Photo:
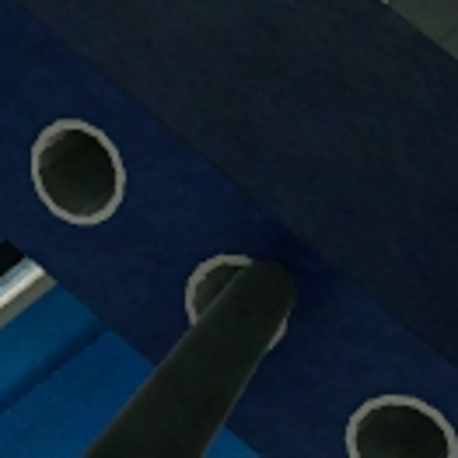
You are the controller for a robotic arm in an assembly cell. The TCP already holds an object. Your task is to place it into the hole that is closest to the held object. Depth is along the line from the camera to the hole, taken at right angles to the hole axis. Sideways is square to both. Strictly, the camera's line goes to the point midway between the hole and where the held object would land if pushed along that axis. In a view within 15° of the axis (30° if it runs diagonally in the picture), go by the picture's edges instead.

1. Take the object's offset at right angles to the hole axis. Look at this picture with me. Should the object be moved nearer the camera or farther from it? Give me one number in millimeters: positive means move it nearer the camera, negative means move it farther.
-6.7 mm
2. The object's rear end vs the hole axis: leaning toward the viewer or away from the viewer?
toward
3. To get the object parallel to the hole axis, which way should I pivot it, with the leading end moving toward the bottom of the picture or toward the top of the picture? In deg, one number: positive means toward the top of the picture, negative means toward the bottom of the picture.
-7
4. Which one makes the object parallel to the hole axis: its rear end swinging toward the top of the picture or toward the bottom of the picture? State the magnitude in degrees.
7° up
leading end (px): (263, 290)
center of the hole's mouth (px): (235, 306)
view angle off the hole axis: 37°
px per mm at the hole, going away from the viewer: 7.1
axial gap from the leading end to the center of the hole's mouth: 3.2 mm
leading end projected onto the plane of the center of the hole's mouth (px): (276, 278)
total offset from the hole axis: 6.7 mm
